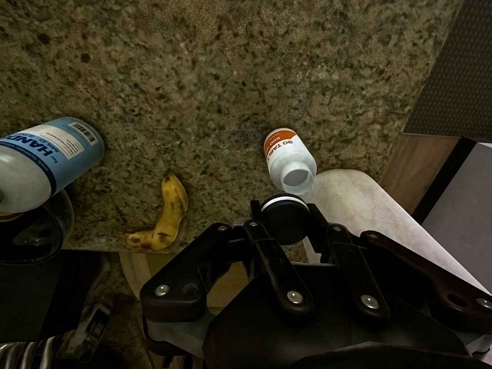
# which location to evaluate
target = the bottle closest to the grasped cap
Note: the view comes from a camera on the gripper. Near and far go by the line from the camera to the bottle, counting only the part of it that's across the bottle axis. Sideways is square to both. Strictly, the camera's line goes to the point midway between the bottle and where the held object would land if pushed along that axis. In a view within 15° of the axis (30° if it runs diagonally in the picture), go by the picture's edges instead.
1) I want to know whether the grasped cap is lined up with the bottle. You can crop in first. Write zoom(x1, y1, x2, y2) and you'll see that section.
zoom(210, 160, 330, 280)
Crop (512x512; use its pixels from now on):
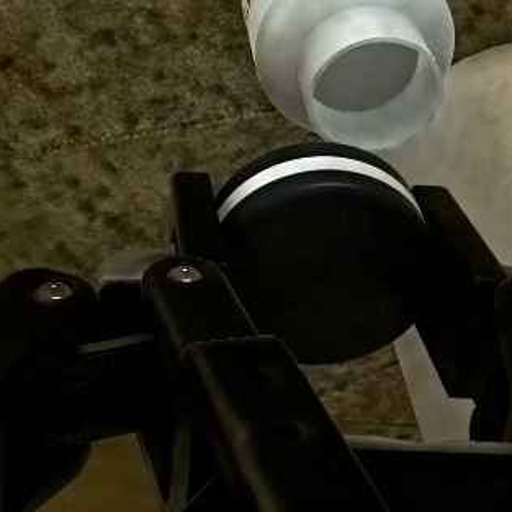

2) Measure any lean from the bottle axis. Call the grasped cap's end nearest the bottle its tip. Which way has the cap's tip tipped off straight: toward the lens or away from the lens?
Away from the lens, by 4.2°.
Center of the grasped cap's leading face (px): (310, 233)
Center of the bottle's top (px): (375, 97)
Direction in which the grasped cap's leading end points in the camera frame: [0.01, -0.46, 0.89]
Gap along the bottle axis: 47.9 mm
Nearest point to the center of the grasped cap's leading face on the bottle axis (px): (432, 230)
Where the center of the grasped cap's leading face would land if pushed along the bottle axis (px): (277, 100)
